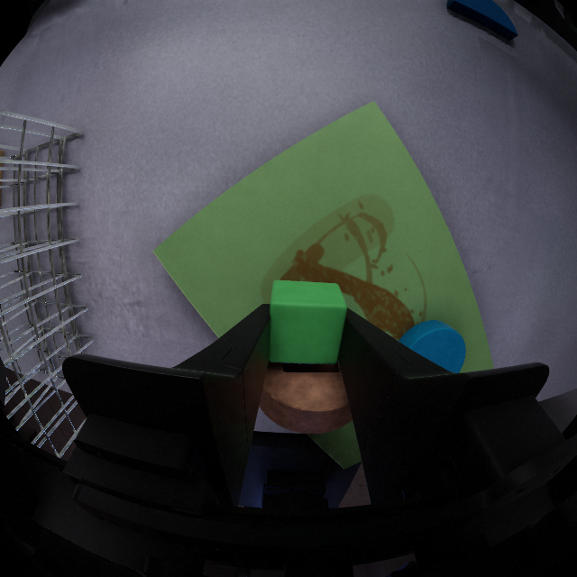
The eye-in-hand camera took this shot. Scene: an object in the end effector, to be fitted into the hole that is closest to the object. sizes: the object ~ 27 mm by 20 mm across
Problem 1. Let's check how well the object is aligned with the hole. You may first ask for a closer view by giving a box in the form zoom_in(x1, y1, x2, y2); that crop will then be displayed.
zoom_in(200, 220, 380, 400)
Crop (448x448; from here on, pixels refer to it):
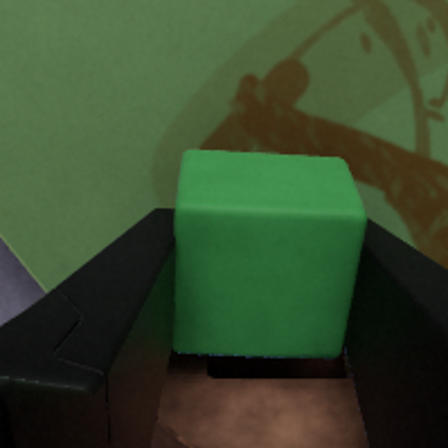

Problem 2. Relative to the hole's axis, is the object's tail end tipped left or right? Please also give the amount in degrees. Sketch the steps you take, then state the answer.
Leading end at [254, 321]
20 mm back along its center line: [265, 218]
If it were straight, that would be at [261, 231]
The difference has a component of 2.0 px right
At about 6.62 px/mm, that's 2.0 / 6.62 = 0.3 mm
Its tail end leans asin(0.3 / 20) = 1° that way, so its leading end points left
Final answer: right, 1 deg

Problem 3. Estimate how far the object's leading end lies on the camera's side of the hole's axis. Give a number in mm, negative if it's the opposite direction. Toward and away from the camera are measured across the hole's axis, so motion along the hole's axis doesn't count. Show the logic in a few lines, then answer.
Leading end at [254, 321], hole at [285, 333]
Gap along the axis ≈ 6.2 mm
Pushed straight in, it lands at [252, 345]
Its miss has a component of 14.8 px toward the camera
Scale that way ≈ 4.21 px/mm
Offset = 14.8 / 4.21 = 3.5 mm
Final answer: 3.5

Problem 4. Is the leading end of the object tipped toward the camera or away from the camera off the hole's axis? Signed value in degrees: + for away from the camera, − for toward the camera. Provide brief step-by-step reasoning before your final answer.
Leading end at [254, 321]
20 mm back along its center line: [265, 218]
If it were straight, that would be at [261, 231]
The difference has a component of 14.5 px away from the camera
At about 4.17 px/mm, that's 14.5 / 4.17 = 3.5 mm
Its tail end leans asin(3.5 / 20) = 10° that way, so its leading end points toward the camera
Final answer: -10

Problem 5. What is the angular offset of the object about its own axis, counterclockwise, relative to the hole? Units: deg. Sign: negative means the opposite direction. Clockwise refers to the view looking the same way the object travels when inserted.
0
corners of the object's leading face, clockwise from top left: [177, 284], [325, 290], [341, 362], [170, 355]
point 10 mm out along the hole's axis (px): [291, 294]
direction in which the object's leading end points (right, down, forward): [-0.06, 0.91, 0.42]
